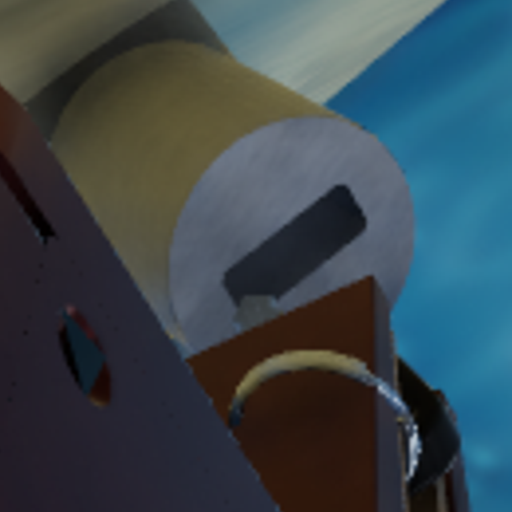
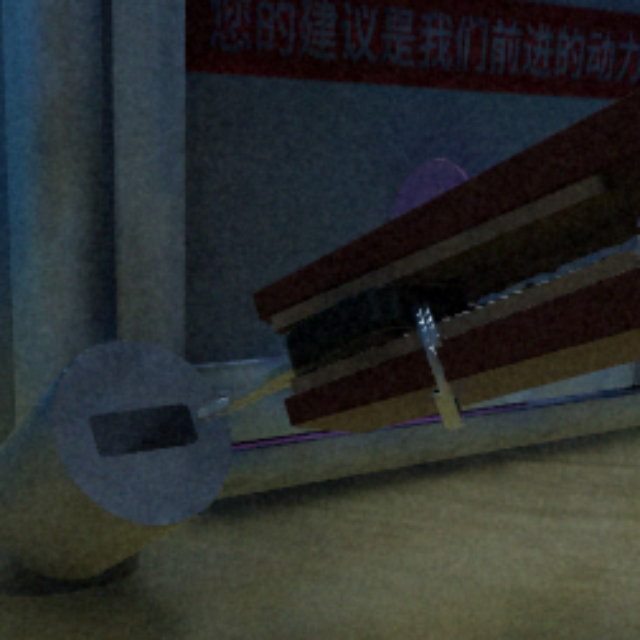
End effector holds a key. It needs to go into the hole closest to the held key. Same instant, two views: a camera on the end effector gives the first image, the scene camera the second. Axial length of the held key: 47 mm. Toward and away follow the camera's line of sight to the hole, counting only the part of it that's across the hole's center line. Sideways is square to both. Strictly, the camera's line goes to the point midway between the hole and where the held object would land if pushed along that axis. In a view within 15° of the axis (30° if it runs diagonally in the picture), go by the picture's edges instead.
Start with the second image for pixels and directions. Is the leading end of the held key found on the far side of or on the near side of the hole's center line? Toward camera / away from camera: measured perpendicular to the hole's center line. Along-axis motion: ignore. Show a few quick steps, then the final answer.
The second image: leading end at (197, 420), hole at (144, 429)
The first image: leading end at (247, 301), hole at (295, 251)
Let g be the gap along the axis, d the offset away from the second image's camera, and s the offset downward in the second image
s ≈ 3.9 mm
In the second image it looks 7.1 mm out along the axis: 0.54 g + 0.84 d - 0.02 s = 7.1
In the first image it looks 7.2 mm across the axis (down is positive): 1.0 d + 0.08 s = 7.2
Solving: g = 2.6 mm, d = 6.9 mm
Answer: far side

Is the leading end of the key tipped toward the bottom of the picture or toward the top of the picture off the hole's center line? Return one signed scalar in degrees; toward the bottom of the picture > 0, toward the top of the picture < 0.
-9

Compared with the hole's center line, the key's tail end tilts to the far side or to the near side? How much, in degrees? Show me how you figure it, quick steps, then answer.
If it were straight, the key would be seen about 35° from end-on
It's seen about 45° from end-on
Its tail end leans 45 - 35 = 10° to the far side, so its leading end points to the near side
Answer: 10° to the far side
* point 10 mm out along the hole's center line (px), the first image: (339, 280)
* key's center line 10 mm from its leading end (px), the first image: (270, 340)
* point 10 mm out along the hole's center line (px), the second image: (173, 405)
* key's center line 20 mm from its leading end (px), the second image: (290, 373)
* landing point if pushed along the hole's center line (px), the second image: (189, 425)
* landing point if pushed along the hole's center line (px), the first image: (237, 293)
